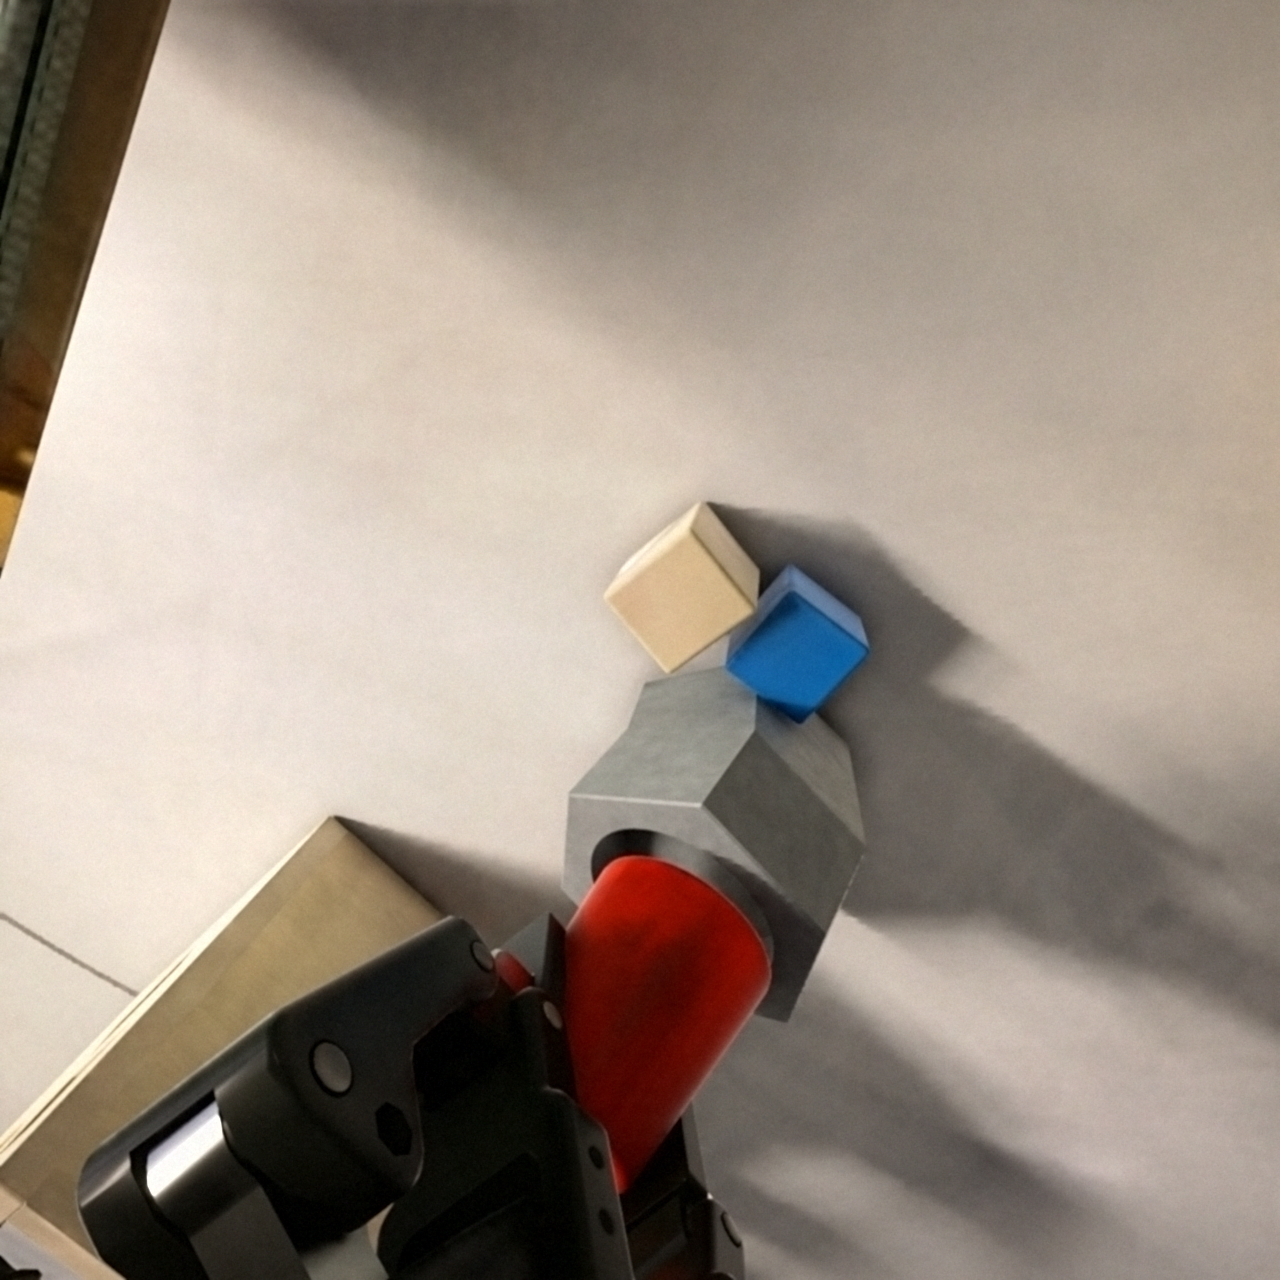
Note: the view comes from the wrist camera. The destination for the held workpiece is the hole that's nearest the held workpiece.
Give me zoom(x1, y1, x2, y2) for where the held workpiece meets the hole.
zoom(530, 720, 930, 1120)
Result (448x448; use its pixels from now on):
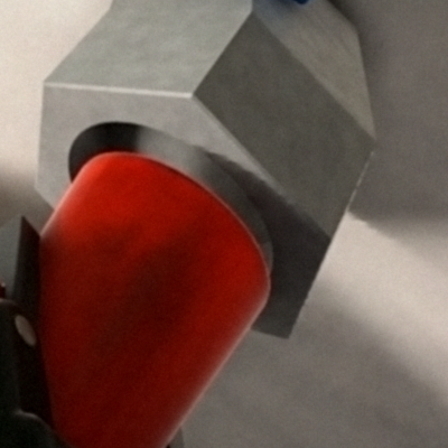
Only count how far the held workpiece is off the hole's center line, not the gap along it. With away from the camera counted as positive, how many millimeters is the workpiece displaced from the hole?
-8.7 mm
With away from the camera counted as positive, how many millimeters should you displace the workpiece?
8.7 mm
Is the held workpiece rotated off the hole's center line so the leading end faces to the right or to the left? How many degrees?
right, 1.3°
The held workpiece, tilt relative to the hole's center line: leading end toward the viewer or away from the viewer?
toward
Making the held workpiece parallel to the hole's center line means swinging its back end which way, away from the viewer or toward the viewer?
toward
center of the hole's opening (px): (164, 212)
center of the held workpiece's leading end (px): (172, 232)
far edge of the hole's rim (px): (133, 262)
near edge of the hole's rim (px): (201, 153)
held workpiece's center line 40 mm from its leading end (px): (65, 392)
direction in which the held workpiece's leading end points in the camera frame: [0.54, -0.51, 0.67]
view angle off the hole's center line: 57.4°
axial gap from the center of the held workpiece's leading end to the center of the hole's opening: 8.4 mm
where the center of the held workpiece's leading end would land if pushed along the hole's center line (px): (190, 204)
